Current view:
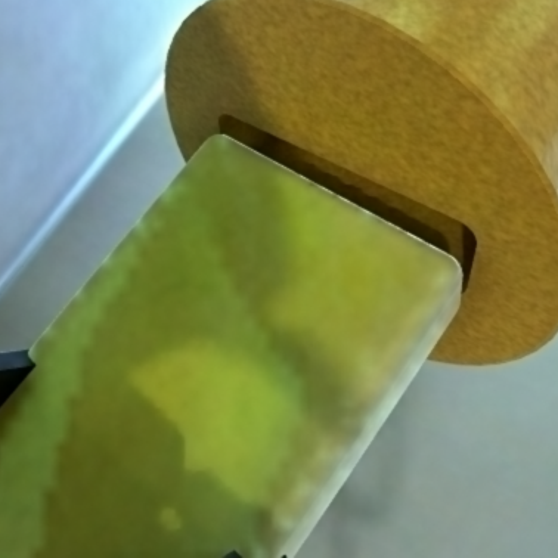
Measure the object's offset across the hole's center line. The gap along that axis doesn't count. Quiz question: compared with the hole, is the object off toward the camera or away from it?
Toward it
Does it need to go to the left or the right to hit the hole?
left
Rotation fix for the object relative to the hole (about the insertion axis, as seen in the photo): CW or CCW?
CCW
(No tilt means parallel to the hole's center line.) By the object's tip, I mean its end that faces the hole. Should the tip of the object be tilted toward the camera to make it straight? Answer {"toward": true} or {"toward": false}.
{"toward": false}
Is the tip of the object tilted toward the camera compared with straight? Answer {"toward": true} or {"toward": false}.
{"toward": true}
